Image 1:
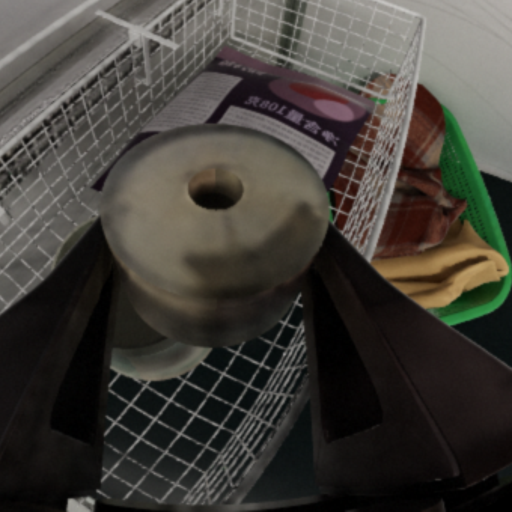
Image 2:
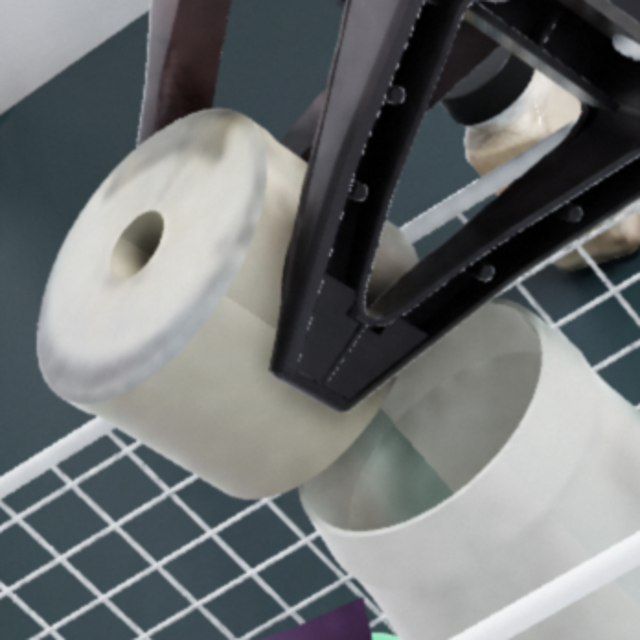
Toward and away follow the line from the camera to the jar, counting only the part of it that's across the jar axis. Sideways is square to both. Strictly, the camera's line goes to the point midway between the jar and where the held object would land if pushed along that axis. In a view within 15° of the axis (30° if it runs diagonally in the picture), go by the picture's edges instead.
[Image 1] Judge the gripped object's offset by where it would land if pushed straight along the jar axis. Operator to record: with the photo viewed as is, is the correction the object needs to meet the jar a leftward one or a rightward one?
Leftward
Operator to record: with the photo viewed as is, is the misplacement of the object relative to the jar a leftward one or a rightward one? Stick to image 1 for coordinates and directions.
Rightward
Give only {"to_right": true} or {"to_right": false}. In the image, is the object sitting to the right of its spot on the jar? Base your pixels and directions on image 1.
{"to_right": true}
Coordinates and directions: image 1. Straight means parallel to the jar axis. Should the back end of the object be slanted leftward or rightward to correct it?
It should be slanted leftward.
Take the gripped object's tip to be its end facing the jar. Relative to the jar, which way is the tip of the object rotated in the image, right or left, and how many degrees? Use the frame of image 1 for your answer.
Left, 3 degrees
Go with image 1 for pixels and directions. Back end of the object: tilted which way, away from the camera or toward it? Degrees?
Away from the camera, 11°
